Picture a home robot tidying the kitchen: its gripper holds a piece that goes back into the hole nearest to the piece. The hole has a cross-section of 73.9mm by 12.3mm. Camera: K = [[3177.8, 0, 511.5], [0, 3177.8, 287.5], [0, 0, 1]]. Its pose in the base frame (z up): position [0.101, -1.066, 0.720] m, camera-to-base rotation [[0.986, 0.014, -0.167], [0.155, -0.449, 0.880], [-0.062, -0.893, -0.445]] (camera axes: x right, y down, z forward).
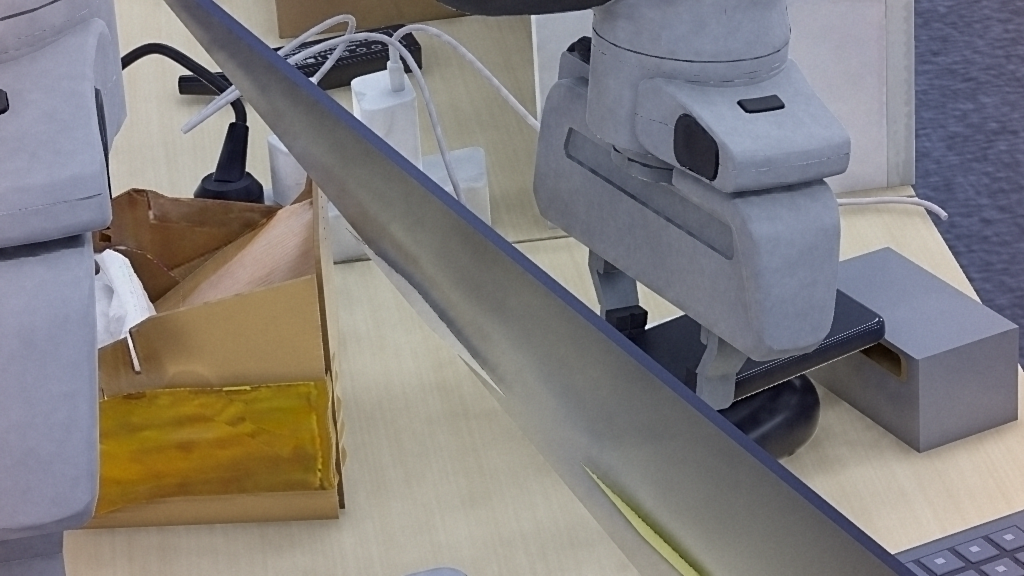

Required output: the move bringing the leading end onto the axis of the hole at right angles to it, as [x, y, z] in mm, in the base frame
[1.6, -2.1, -20.1]

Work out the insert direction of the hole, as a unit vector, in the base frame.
[0.79, 0.61, 0.00]

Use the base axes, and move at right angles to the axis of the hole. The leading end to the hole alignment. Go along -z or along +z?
-z

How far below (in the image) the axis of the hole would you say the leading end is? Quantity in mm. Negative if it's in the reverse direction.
-18.5

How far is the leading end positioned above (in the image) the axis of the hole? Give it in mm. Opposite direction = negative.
+18.5

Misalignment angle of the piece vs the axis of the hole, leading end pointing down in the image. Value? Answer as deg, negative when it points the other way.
-4

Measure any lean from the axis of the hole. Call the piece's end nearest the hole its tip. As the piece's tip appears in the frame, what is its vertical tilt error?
Tip tilted up

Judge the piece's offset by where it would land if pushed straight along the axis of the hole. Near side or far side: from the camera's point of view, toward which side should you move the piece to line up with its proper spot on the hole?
Far side

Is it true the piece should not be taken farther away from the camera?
No

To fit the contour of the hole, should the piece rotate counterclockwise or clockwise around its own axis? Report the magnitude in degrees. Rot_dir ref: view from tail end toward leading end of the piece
0 deg

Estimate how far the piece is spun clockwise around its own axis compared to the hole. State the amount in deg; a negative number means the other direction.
0

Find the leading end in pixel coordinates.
[848, 300]

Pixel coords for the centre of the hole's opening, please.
[857, 338]

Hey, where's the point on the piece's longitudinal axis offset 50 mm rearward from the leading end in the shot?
[761, 335]

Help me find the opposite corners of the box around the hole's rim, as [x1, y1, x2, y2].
[814, 299, 901, 379]

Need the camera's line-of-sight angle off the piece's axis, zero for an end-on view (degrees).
61 deg

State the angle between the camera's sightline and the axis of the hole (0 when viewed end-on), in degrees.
61 deg

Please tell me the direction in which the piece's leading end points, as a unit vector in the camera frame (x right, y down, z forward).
[0.86, -0.33, 0.40]

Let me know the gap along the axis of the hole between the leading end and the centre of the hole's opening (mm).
2.8 mm

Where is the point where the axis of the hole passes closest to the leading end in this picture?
[852, 340]

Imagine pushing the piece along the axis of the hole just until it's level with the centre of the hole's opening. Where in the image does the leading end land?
[853, 299]
